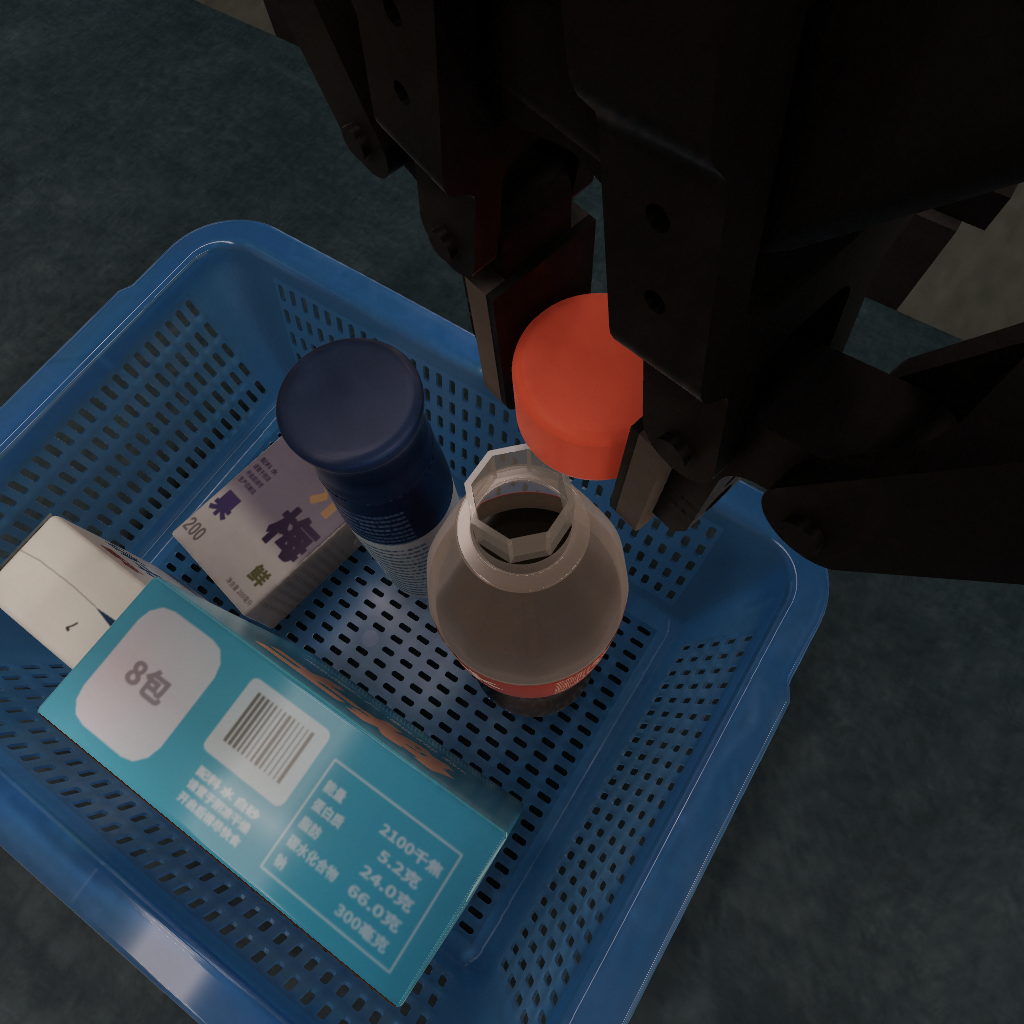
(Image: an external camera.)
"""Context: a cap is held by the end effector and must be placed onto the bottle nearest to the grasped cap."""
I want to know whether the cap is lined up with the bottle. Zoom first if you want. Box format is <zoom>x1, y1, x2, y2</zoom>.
<zoom>430, 300, 810, 680</zoom>
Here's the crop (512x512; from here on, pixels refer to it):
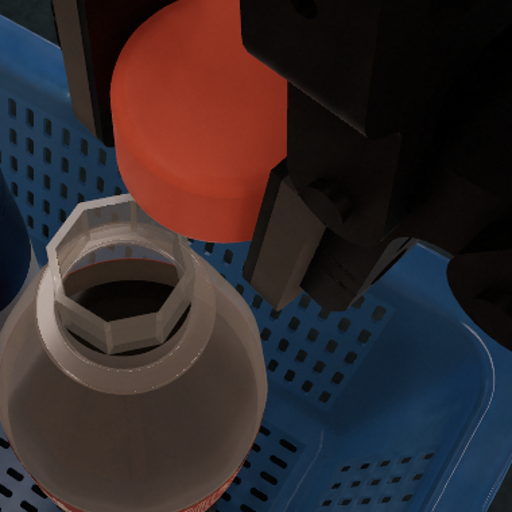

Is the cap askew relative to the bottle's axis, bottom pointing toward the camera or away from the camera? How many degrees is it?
0°

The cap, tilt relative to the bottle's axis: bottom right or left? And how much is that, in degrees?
Right, 1°

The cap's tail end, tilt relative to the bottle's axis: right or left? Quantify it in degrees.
Left, 1°

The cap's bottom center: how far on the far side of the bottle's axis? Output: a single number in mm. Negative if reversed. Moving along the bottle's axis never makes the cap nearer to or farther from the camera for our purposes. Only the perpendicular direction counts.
7.8

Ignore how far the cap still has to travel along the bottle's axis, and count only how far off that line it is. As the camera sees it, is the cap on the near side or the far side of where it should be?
the far side
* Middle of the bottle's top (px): [119, 259]
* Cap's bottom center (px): [222, 149]
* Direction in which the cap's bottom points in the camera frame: [0.06, 0.35, 0.93]
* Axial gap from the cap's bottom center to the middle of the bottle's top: 22.3 mm
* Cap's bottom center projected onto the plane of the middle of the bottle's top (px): [212, 217]
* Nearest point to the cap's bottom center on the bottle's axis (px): [114, 197]
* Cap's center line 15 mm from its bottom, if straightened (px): [230, 90]
